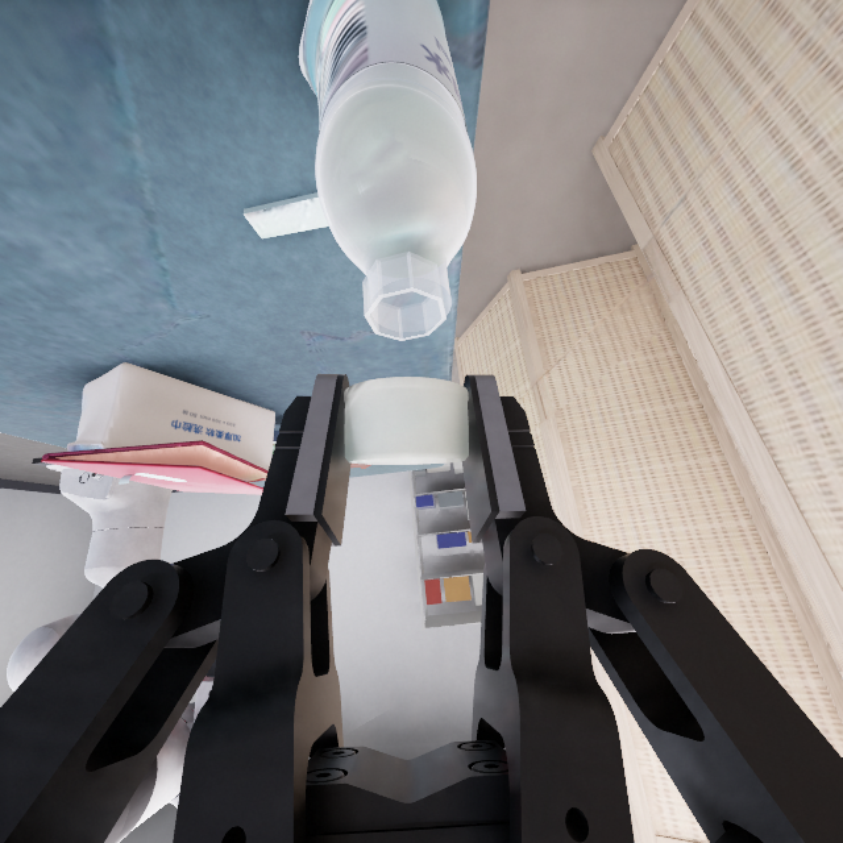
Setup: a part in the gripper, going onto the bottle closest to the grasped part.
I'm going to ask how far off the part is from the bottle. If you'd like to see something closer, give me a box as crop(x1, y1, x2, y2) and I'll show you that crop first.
crop(170, 100, 600, 530)
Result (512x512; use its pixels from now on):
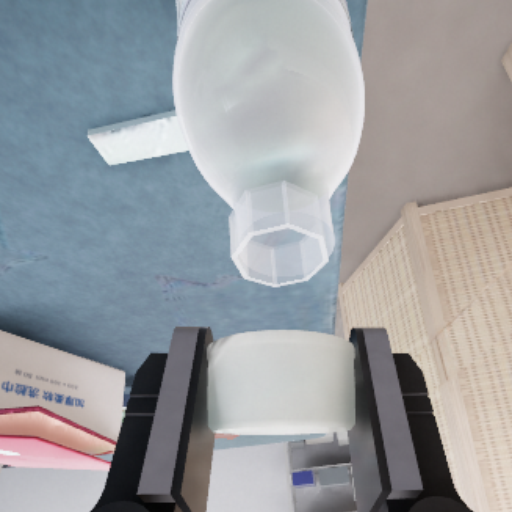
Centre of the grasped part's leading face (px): [281, 352]
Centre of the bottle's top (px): [281, 258]
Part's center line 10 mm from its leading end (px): [281, 398]
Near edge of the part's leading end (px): [276, 330]
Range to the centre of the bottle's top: 11.0 cm
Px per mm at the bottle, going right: 3.7
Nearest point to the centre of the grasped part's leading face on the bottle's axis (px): [292, 367]
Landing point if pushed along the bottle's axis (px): [270, 235]
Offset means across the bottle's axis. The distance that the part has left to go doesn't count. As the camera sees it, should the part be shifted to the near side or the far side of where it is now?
the far side
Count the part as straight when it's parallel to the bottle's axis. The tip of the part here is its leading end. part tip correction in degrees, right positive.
-4.6
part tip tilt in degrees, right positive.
4.6
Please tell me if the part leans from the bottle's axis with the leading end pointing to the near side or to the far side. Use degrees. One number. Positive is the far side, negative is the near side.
-9.3
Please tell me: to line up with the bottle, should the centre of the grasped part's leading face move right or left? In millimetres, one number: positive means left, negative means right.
-2.2
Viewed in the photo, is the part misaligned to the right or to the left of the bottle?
Left
